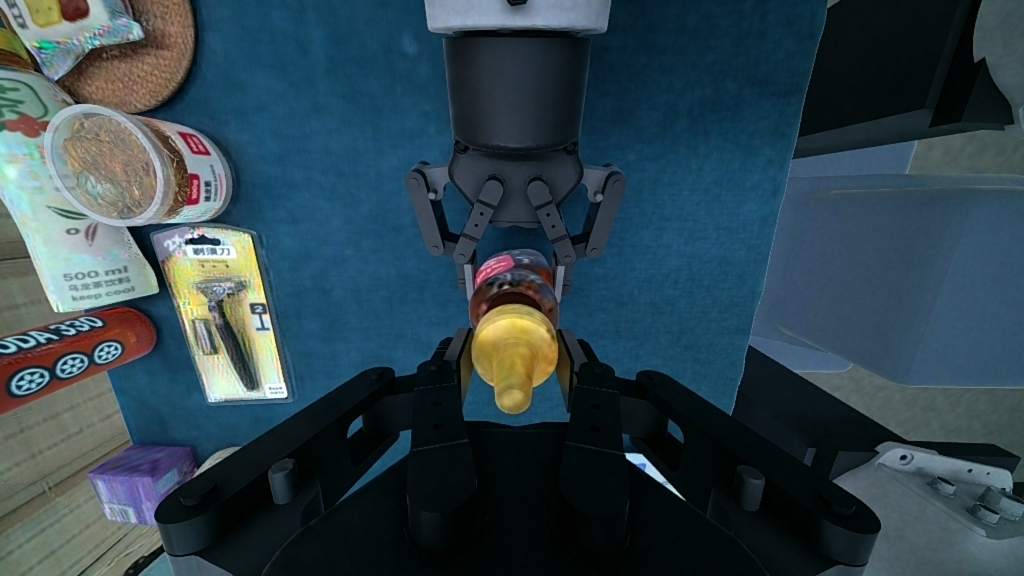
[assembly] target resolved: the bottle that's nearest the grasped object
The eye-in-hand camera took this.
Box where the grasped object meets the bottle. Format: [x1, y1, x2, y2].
[440, 290, 590, 440]
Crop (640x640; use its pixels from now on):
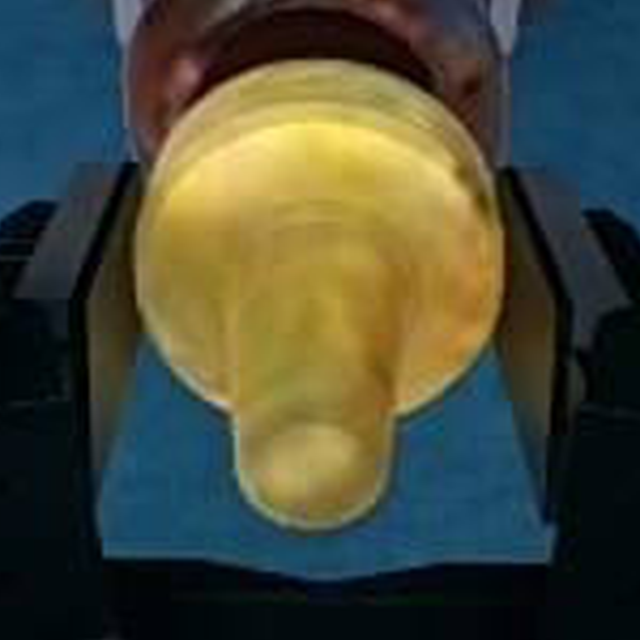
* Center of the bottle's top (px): [315, 156]
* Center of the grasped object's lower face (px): [319, 218]
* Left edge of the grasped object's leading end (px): [144, 216]
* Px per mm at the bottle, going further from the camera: 7.0
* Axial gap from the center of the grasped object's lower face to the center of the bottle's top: 19 mm
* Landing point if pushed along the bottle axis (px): [319, 157]
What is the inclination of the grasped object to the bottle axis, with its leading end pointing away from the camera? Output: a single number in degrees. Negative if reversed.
-3
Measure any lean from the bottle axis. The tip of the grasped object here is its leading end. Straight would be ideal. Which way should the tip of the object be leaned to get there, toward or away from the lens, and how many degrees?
Away from the lens, 3°
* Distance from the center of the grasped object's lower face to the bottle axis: 1 mm
